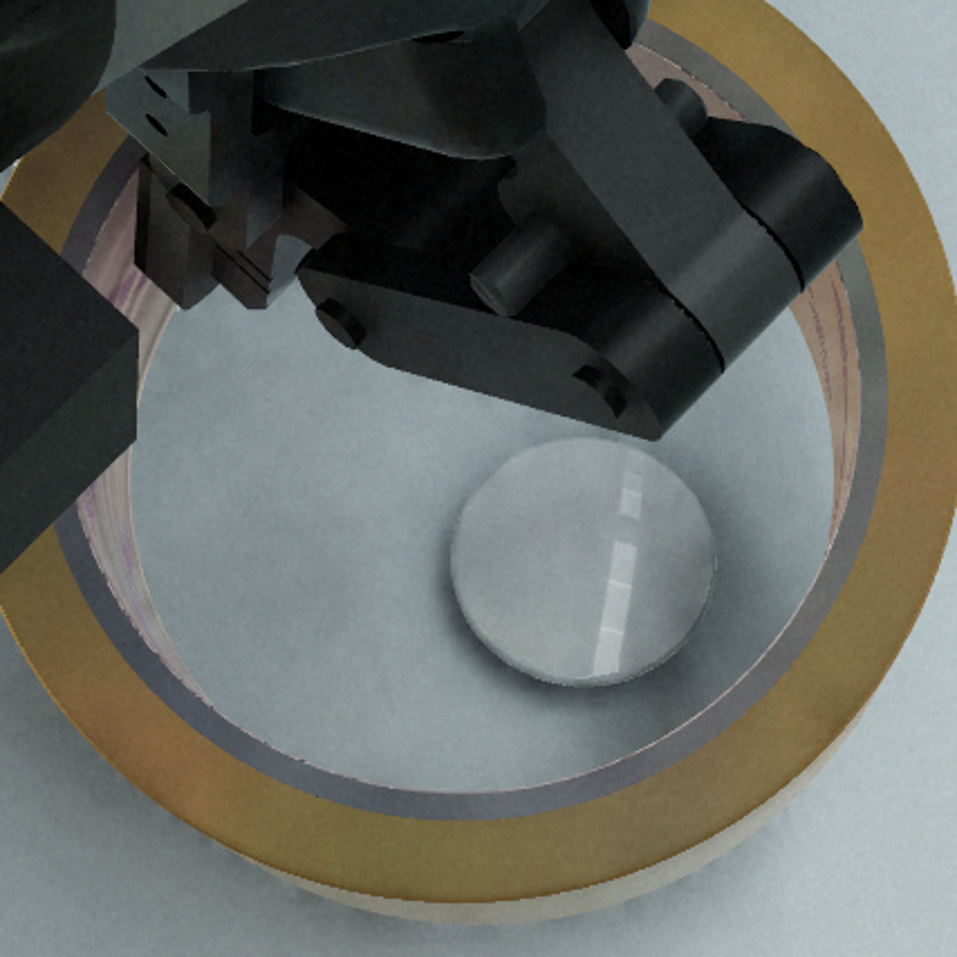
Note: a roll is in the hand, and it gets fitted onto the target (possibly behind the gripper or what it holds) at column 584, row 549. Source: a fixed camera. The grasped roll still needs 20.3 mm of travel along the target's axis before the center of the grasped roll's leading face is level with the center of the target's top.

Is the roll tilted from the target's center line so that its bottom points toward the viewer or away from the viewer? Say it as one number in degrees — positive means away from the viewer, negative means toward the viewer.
15
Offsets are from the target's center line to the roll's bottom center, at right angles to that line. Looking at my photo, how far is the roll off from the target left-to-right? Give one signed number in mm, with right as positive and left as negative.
-12 mm
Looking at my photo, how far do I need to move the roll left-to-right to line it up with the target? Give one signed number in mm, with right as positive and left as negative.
+12 mm
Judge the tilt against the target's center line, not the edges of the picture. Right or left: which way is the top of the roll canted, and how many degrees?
Left, 2 degrees
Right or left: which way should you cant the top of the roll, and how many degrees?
Right, 2 degrees
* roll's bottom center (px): (482, 476)
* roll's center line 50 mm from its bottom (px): (464, 404)
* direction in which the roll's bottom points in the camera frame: [-0.01, 0.10, 0.99]
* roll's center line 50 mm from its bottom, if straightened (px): (488, 277)
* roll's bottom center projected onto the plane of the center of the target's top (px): (480, 546)
